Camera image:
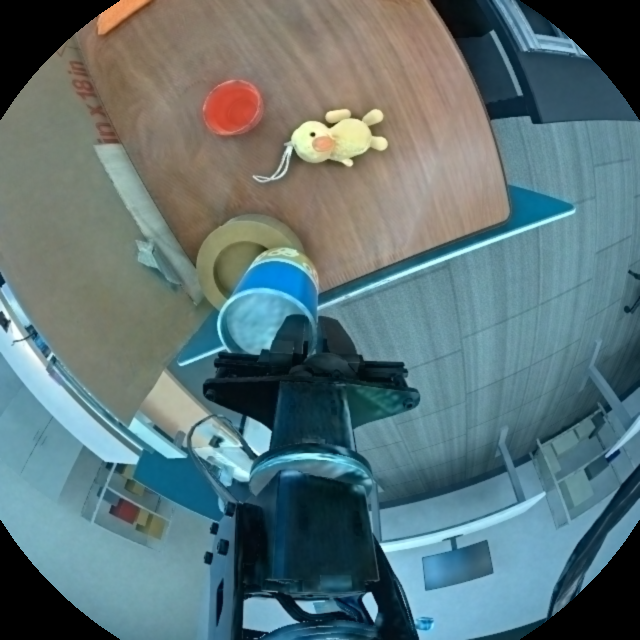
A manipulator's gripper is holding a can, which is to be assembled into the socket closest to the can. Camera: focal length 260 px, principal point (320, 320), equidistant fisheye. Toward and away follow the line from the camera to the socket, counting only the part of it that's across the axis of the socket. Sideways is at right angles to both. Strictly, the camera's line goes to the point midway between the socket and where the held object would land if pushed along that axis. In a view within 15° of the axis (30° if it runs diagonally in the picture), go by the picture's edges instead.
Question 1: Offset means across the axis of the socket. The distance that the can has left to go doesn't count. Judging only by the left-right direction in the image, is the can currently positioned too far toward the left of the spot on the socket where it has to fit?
No

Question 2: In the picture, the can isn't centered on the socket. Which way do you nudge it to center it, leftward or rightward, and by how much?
Leftward, 30.4 mm
